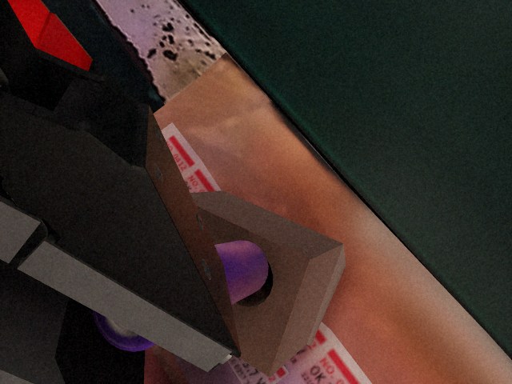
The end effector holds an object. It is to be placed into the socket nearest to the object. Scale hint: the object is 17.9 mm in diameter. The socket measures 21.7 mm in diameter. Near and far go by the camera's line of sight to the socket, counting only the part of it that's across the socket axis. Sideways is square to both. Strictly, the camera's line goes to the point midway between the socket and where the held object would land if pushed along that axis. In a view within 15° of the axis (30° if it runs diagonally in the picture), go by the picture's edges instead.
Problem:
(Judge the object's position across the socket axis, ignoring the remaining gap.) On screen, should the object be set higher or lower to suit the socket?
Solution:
lower
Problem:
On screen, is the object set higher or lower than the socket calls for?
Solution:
higher
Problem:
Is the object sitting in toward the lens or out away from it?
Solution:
in
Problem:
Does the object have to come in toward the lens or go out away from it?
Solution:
out
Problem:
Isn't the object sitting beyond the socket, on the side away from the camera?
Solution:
No
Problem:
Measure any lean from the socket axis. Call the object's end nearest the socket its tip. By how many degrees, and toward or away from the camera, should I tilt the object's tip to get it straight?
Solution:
10.0 degrees, toward the camera.
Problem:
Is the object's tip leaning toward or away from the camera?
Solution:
It's leaning away from the camera.
